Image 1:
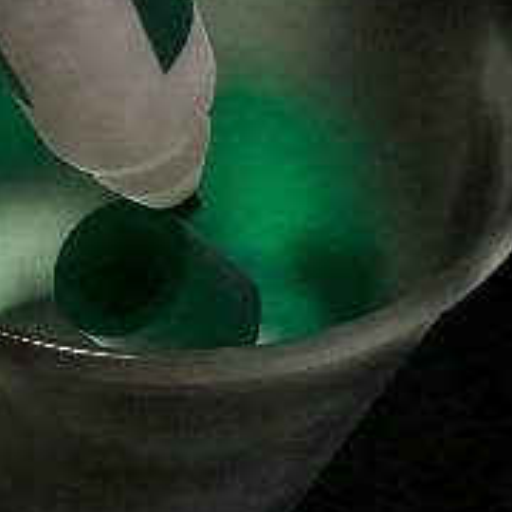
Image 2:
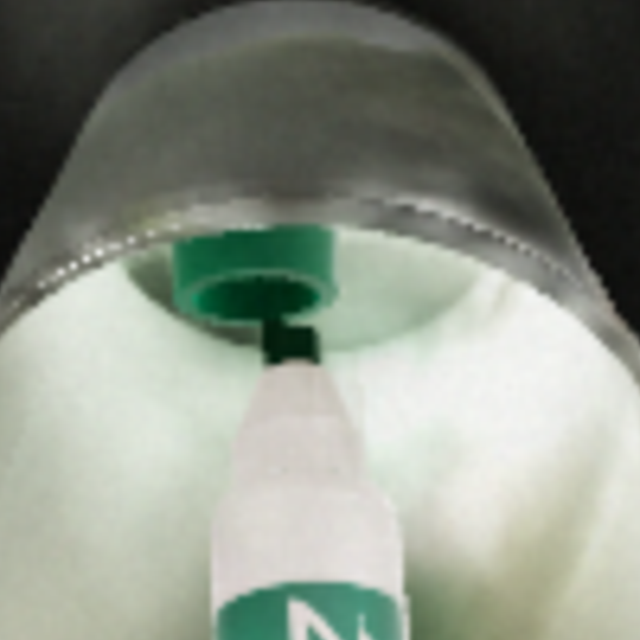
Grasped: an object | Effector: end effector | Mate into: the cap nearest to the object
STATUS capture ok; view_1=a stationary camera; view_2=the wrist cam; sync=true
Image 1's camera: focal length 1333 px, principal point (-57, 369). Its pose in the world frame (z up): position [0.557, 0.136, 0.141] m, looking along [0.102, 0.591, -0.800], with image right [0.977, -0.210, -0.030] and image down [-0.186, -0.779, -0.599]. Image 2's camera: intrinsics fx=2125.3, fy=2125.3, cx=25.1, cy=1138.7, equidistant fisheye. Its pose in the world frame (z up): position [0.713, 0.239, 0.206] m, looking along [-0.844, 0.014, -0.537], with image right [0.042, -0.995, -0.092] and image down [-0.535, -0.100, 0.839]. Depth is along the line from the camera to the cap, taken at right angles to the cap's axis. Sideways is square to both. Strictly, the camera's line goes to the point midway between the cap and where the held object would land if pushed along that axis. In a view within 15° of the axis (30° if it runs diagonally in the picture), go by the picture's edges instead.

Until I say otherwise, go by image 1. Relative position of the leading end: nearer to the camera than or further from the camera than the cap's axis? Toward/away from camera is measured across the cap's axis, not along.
nearer
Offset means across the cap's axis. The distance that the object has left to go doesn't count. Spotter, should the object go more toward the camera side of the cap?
No
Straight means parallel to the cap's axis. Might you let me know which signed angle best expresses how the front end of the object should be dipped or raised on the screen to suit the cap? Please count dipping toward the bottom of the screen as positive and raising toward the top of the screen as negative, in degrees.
-10°
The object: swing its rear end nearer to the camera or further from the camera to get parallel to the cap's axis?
further
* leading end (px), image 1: (177, 206)
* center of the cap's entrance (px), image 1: (118, 266)
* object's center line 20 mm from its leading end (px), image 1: (124, 97)
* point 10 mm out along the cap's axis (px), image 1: (76, 231)
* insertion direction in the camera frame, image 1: [0.54, 0.30, 0.79]
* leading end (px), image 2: (283, 321)
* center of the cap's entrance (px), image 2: (256, 299)
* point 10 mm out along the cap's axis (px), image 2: (261, 393)
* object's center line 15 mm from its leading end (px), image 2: (293, 461)
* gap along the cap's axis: 6 mm
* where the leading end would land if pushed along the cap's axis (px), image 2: (280, 261)
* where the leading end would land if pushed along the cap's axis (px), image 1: (200, 228)
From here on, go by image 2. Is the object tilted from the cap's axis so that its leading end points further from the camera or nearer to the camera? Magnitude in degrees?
10° further
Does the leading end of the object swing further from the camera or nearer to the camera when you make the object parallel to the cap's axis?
nearer
